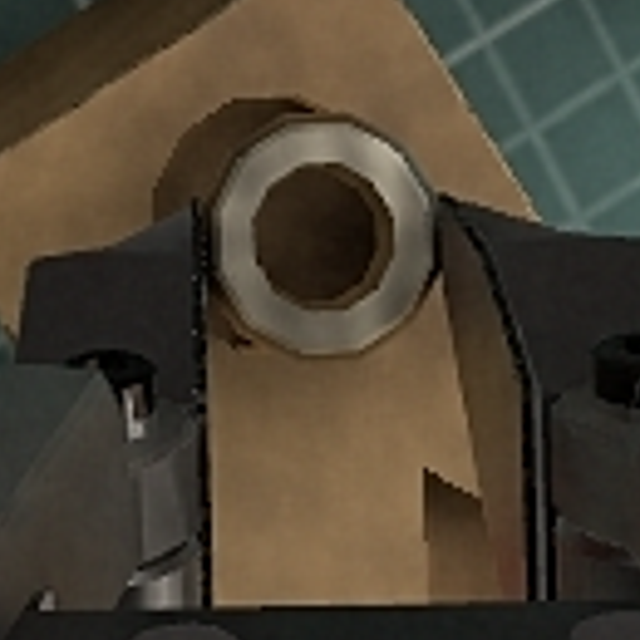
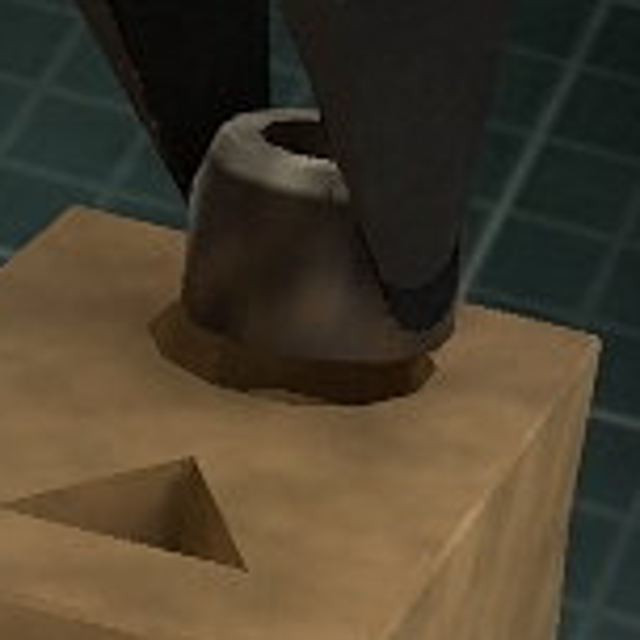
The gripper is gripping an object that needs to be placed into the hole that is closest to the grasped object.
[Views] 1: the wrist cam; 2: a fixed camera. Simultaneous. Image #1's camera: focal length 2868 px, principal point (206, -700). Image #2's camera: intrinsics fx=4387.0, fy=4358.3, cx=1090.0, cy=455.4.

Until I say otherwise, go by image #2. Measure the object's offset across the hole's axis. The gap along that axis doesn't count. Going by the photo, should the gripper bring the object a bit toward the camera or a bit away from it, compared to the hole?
A bit away from the camera, 2.8 mm.
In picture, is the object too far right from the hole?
Yes
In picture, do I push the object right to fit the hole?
No
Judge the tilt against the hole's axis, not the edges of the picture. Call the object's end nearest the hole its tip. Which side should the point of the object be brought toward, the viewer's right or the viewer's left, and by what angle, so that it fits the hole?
The viewer's left, 2.2°
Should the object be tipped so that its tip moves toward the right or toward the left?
Its tip should move toward the left.
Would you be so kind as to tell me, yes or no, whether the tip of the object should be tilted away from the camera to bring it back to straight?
Yes
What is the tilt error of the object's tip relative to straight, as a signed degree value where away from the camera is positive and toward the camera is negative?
-4.5°
